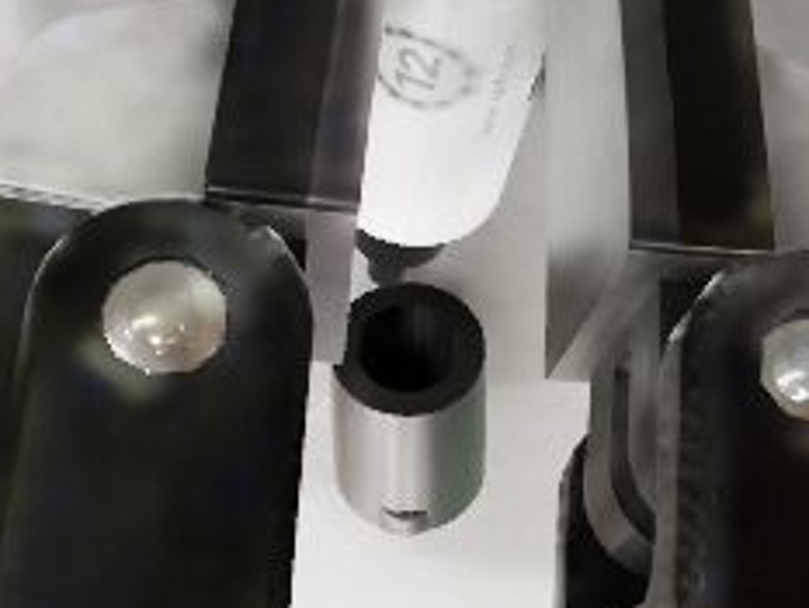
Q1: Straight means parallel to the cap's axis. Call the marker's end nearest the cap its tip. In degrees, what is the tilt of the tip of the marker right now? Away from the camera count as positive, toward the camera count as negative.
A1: +3°

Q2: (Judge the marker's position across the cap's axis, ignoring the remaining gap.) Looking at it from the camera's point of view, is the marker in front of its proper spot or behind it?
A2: behind

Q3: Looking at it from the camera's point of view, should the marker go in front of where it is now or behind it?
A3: front

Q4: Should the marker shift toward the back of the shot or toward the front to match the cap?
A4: Toward the front

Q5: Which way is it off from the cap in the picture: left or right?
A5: Left

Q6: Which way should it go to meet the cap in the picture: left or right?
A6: Right

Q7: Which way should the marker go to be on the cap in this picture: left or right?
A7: right

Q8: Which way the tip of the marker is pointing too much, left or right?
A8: It points too much to the left.

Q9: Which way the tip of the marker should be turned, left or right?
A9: It should be turned to the right.
